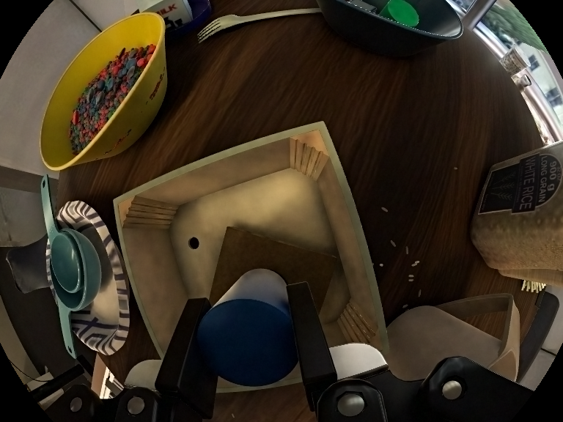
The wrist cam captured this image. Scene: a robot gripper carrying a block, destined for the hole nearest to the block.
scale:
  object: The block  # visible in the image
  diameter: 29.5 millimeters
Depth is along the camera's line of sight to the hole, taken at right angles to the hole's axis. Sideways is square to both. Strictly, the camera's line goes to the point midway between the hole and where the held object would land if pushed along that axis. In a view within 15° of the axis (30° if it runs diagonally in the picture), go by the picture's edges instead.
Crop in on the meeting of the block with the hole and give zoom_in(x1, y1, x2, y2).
zoom_in(160, 210, 350, 400)
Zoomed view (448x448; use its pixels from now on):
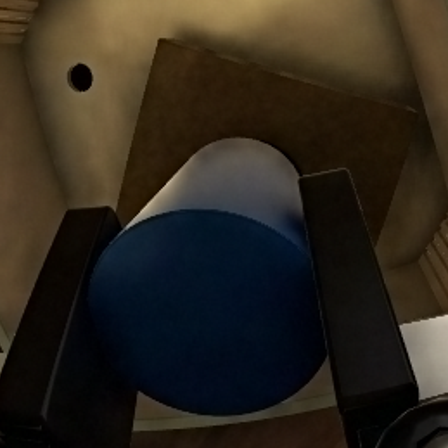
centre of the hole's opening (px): (248, 193)
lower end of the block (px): (239, 200)
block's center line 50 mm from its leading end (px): (215, 292)
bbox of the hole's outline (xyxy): [191, 138, 306, 245]
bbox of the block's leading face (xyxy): [176, 137, 304, 258]
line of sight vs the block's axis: 15°
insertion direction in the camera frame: [0.04, 0.08, 1.00]
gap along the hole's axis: 25 mm
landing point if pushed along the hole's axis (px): (251, 172)
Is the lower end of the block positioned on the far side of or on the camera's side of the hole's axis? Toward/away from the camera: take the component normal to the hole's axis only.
camera's side
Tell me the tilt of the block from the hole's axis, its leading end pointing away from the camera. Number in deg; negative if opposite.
4
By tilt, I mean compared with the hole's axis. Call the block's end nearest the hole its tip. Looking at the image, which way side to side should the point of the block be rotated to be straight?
Right
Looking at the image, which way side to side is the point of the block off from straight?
Left
